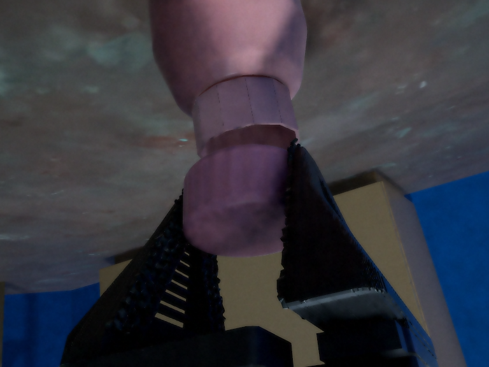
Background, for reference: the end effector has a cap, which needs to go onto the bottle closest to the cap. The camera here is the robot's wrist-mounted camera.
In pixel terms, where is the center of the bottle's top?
(249, 147)
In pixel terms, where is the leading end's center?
(246, 180)
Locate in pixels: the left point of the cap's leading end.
(187, 187)
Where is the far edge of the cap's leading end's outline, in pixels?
(251, 208)
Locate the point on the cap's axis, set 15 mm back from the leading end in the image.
(249, 210)
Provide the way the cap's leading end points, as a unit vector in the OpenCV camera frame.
[-0.07, -0.84, 0.54]
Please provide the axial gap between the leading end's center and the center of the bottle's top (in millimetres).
16.9
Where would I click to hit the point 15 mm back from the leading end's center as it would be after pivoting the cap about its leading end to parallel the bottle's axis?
(252, 213)
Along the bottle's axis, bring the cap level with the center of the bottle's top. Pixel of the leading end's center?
(239, 144)
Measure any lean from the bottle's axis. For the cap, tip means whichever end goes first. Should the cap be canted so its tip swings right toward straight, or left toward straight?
Left
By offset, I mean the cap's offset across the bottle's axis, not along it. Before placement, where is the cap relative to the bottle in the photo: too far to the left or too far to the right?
It's too far to the left.
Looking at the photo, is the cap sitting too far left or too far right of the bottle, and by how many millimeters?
Too far left, 4.0 mm
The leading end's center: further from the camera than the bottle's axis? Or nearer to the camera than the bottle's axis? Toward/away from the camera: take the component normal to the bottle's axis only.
Nearer
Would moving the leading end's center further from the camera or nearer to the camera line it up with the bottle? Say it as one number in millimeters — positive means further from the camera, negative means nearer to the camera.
+5.3
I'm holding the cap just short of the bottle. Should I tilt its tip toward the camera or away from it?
Toward the camera.
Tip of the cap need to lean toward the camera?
Yes
